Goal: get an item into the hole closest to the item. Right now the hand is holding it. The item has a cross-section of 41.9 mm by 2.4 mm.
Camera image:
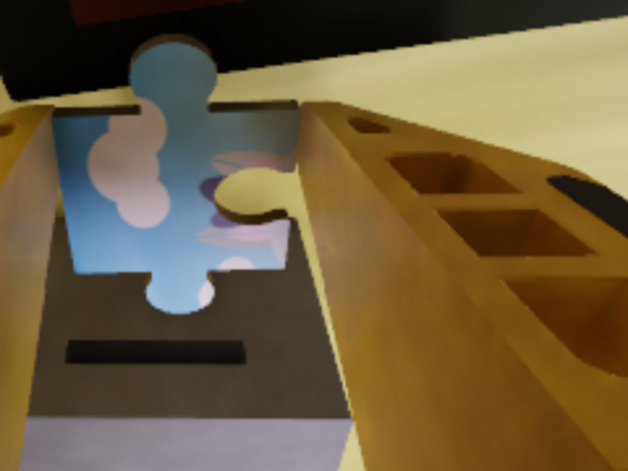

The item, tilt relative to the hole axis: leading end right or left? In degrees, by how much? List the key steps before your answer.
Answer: Leading end at (180, 307)
50 mm back along its center line: (174, 133)
If it were straight, that would be at (185, 132)
The difference has a component of 10.6 px left
At about 5.82 px/mm, that's 10.6 / 5.82 = 1.8 mm
Its rear end leans asin(1.8 / 50) = 2° that way, so its leading end points right
Answer: right, 2 degrees

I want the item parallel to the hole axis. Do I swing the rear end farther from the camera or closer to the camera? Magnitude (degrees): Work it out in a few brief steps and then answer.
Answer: Leading end at (180, 307)
50 mm back along its center line: (174, 133)
If it were straight, that would be at (185, 132)
The difference has a component of 2.0 px closer to the camera
At about 4.22 px/mm, that's 2.0 / 4.22 = 0.5 mm
Its rear end leans asin(0.5 / 50) = 1° that way, so its leading end points farther from the camera
Answer: farther, 1 degree

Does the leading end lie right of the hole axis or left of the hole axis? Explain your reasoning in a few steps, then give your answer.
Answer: Leading end at (180, 307), hole at (155, 352)
Gap along the axis ≈ 30.6 mm
Pushed straight in, it lands at (178, 384)
Its miss has a component of 22.9 px right
Scale that way ≈ 4.08 px/mm
Offset = 22.9 / 4.08 = 5.6 mm
Answer: right

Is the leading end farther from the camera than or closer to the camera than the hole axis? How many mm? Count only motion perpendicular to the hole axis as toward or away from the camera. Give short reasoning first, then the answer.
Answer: Leading end at (180, 307), hole at (155, 352)
Gap along the axis ≈ 30.6 mm
Pushed straight in, it lands at (178, 384)
Its miss has a component of 31.5 px closer to the camera
Scale that way ≈ 4.5 px/mm
Offset = 31.5 / 4.5 = 7.0 mm
Answer: closer, 7.0 mm

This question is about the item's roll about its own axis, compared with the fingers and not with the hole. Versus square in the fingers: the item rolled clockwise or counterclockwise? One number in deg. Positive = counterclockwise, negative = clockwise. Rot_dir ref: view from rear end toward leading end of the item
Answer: 1

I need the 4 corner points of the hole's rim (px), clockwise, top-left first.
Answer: (67, 340), (243, 340), (247, 364), (64, 363)

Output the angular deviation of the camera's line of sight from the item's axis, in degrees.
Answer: 31 degrees

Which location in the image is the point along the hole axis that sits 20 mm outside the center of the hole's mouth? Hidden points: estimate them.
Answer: (155, 303)

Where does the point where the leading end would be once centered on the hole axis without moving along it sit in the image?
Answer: (155, 275)
